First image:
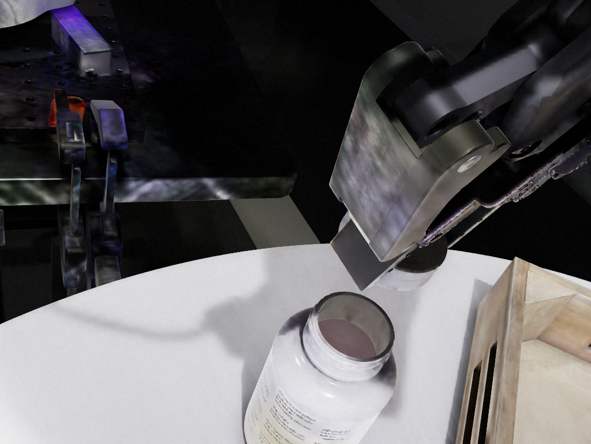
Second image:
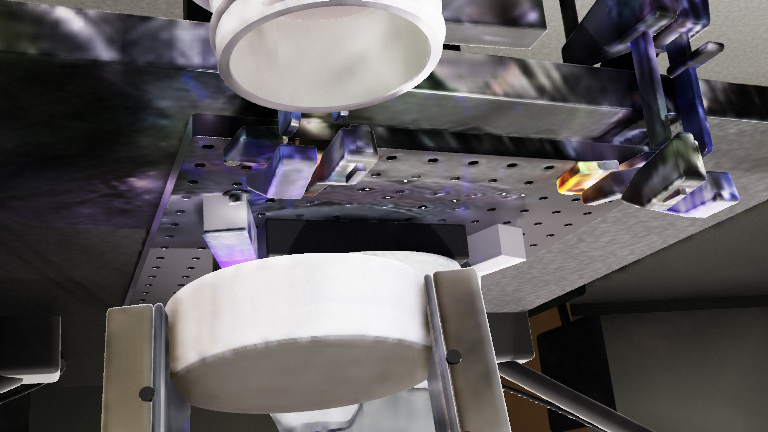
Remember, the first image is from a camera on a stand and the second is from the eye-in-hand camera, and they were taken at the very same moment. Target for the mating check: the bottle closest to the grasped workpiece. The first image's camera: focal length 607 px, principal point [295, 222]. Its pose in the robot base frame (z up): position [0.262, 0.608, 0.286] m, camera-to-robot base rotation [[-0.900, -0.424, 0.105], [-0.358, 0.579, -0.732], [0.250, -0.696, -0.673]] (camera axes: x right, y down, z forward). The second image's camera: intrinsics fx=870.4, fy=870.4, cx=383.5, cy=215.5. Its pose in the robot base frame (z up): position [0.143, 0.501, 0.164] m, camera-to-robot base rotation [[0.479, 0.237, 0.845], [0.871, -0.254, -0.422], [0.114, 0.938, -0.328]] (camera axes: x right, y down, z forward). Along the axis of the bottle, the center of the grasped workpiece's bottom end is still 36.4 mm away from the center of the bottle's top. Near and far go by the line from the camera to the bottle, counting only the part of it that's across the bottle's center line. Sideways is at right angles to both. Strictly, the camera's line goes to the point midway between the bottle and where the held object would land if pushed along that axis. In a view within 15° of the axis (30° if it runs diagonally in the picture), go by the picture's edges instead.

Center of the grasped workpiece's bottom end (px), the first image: [386, 246]
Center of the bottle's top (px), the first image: [354, 325]
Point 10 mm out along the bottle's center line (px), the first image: [362, 310]
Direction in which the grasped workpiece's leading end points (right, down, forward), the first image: [-0.32, 0.62, 0.72]
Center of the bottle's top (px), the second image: [331, 63]
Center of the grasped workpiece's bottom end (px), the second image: [301, 306]
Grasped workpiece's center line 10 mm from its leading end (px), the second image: [306, 371]
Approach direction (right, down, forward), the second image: [-0.11, -0.94, 0.33]
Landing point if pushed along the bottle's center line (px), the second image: [283, 90]
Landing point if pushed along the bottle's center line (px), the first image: [356, 304]
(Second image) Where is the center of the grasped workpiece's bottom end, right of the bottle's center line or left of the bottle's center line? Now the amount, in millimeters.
8.0 mm left
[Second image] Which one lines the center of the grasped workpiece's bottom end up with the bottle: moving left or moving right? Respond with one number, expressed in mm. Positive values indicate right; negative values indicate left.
8.0
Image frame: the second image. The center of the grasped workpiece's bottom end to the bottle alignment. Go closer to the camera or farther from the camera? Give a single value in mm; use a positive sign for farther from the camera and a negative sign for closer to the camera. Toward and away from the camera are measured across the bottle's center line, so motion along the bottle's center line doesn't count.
-7.6
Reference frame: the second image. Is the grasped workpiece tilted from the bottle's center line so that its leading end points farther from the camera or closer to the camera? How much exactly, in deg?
6.5 degrees farther
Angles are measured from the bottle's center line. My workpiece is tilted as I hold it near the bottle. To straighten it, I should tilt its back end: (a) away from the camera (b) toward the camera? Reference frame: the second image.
a
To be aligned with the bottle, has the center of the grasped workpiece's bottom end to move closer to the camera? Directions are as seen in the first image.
Yes
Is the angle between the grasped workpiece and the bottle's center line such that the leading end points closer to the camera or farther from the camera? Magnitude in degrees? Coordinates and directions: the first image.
2.8 degrees farther
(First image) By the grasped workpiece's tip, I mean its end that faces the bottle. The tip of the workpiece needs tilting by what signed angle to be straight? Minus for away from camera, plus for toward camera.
+2.8°
